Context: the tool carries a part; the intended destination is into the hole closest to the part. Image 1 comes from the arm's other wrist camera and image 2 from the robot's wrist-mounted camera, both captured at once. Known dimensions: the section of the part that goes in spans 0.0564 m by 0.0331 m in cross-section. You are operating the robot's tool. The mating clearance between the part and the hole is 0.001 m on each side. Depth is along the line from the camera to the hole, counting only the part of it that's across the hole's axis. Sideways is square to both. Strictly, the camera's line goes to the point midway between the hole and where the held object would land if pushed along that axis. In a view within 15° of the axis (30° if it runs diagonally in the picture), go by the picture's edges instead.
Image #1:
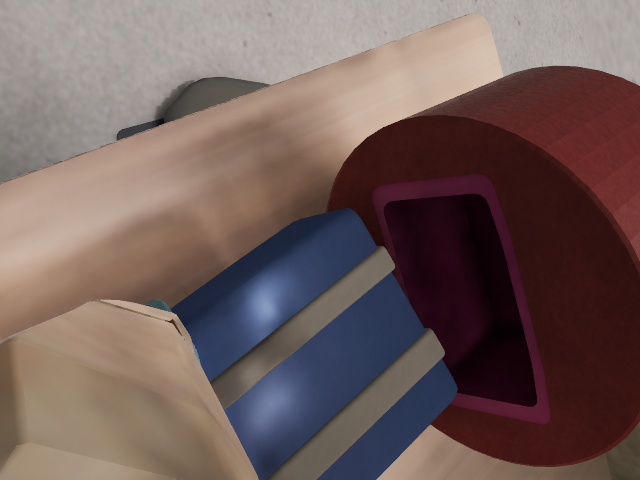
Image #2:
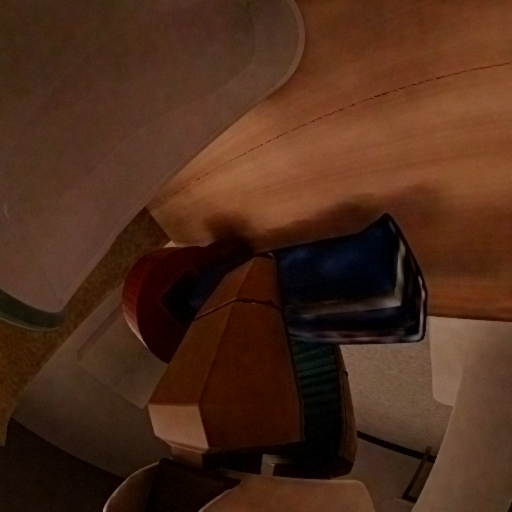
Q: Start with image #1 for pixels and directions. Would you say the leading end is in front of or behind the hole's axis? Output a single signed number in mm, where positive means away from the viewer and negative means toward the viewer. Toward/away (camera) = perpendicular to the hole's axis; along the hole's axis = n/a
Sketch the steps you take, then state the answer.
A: Image #1: leading end at (379, 300), hole at (458, 301)
Image #2: leading end at (223, 306), hole at (197, 309)
Let g be the gap along the axis, d the offset away from image #1's camera, and s the offset downward in image #1
s ≈ -12.3 mm
In image #1 it looks 16.0 mm out along the axis: 0.71 g + 0.7 d + 0.03 s = 16.0
In image #2 it looks -9.9 mm across the axis (down is positive): -0.99 d + 0.12 s = -9.9
Solving: g = 14.7 mm, d = 8.5 mm
Answer: 8.5

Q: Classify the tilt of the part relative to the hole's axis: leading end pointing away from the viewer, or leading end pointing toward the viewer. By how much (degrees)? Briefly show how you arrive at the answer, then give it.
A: Leading end at (379, 300)
30 mm back along its center line: (295, 371)
If it were straight, that would be at (296, 355)
The difference has a component of 13.4 px away from the viewer
At about 2.14 px/mm, that's 13.4 / 2.14 = 6.3 mm
Its back end leans asin(6.3 / 30) = 12° that way, so its leading end points toward the viewer
Answer: 12° toward

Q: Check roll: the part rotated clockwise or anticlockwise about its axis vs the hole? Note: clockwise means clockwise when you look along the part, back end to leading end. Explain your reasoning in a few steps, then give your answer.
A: Across its leading end, its midline runs from (326, 210) to (428, 383)
Matched to the hole, that would run from (335, 209) to (418, 381)
So it's rolled about 9° anticlockwise
Answer: anticlockwise

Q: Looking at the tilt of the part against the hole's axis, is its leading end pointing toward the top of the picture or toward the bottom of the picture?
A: up

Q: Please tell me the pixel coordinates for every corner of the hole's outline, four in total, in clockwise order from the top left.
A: (380, 201), (489, 192), (543, 409), (434, 388)

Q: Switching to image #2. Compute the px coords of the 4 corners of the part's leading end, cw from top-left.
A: (206, 268), (256, 307), (240, 341), (184, 304)

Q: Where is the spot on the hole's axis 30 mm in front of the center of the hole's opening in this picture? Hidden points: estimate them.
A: (218, 318)

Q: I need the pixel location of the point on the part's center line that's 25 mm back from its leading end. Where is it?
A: (242, 304)

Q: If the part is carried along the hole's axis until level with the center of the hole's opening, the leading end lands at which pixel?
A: (213, 303)

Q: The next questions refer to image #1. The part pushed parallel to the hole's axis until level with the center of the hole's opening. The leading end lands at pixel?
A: (413, 277)
